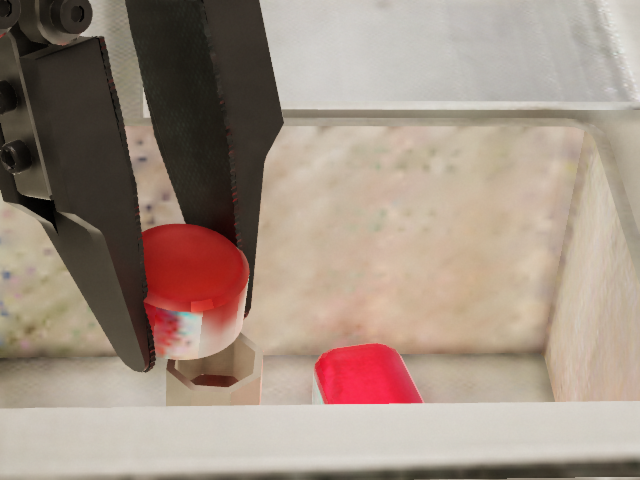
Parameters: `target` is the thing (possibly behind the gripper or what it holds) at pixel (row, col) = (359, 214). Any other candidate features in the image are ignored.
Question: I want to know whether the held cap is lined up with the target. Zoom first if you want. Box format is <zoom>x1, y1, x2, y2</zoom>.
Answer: <zoom>10, 180, 310, 480</zoom>
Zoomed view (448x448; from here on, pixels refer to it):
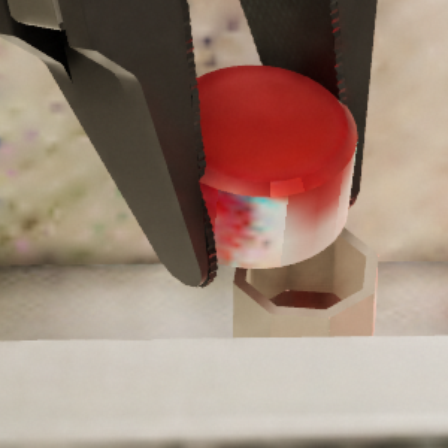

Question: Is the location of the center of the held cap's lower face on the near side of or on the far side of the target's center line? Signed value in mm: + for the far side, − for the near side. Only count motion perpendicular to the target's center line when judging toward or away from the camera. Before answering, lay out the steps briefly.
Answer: Lower end at [250, 205], target at [305, 268]
Gap along the axis ≈ 8.4 mm
Pushed straight on, it lands at [249, 258]
Its miss has a component of 8.9 px to the far side
Scale that way ≈ 5.61 px/mm
Offset = 8.9 / 5.61 = 1.6 mm
=> 1.6

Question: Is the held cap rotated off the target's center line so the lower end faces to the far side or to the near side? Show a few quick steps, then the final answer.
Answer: Lower end at [250, 205]
10 mm back along its center line: [256, 140]
If it were straight, that would be at [251, 138]
The difference has a component of 1.5 px to the near side
At about 5.51 px/mm, that's 1.5 / 5.51 = 0.3 mm
Its top leans asin(0.3 / 10) = 2° that way, so its lower end points to the far side
=> Far side

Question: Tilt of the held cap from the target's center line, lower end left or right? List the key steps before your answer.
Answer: Lower end at [250, 205]
10 mm back along its center line: [256, 140]
If it were straight, that would be at [251, 138]
The difference has a component of 5.0 px right
At about 8.72 px/mm, that's 5.0 / 8.72 = 0.6 mm
Its top leans asin(0.6 / 10) = 3° that way, so its lower end points left
=> Left
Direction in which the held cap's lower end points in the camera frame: [-0.11, 0.76, 0.63]
